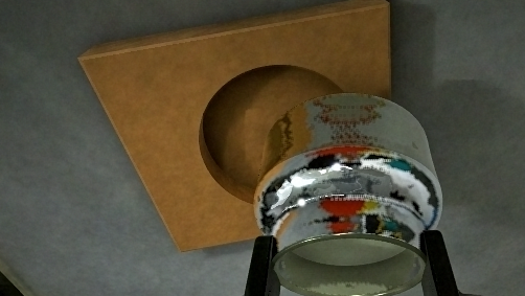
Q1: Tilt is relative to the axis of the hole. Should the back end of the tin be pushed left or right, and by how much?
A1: Right, 11°

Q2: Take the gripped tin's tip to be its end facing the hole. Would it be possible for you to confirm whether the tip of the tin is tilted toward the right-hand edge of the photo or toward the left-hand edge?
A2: It is tilted toward the right-hand edge.

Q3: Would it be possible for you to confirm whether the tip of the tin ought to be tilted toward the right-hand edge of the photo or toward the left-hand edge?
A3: It ought to be tilted toward the left-hand edge.

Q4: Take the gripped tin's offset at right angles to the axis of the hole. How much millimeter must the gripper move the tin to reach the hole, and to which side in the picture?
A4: 29.8 mm to the left

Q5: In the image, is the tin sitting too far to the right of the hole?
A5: Yes

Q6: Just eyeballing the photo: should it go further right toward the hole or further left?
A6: It should go further left.

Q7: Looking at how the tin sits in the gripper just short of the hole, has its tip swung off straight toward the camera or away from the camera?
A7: Its tip has swung 16° toward the camera.

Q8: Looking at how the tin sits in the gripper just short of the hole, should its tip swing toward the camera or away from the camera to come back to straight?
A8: Its tip should swing 16° away from the camera.
